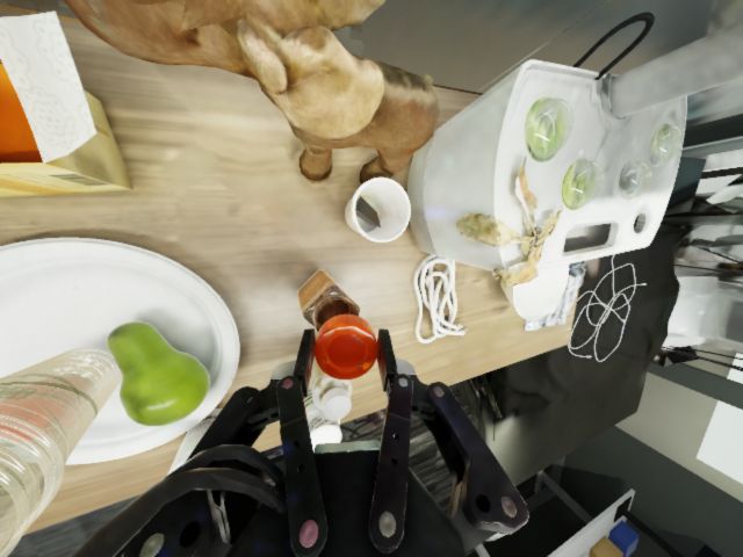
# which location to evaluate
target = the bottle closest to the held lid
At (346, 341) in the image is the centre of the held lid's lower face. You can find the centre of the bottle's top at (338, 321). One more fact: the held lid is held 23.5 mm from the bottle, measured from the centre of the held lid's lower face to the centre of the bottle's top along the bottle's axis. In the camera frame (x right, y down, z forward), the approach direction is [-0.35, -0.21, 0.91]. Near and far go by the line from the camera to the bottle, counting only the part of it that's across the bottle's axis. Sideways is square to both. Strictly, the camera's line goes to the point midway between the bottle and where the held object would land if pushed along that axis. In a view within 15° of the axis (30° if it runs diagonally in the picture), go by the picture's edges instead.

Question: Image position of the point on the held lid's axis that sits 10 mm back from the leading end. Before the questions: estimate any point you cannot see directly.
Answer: (346, 348)

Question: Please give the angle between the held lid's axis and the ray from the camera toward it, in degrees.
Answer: 28

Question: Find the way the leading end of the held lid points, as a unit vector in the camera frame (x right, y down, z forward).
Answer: [-0.13, -0.21, 0.97]

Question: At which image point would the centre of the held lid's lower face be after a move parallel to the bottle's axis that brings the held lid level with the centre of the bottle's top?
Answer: (339, 328)

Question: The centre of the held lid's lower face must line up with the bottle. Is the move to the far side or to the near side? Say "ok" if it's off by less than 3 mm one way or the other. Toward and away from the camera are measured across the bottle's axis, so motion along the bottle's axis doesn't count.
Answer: Near side

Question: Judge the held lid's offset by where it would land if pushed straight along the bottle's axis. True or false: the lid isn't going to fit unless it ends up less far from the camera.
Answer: True

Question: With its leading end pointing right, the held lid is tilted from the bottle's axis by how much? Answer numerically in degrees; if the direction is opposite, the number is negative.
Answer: +12

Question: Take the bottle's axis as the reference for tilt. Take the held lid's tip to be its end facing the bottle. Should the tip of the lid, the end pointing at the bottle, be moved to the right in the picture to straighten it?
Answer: No

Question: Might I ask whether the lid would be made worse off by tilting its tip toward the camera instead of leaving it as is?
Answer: No

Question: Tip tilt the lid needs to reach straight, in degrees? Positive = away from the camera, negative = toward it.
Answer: -6°
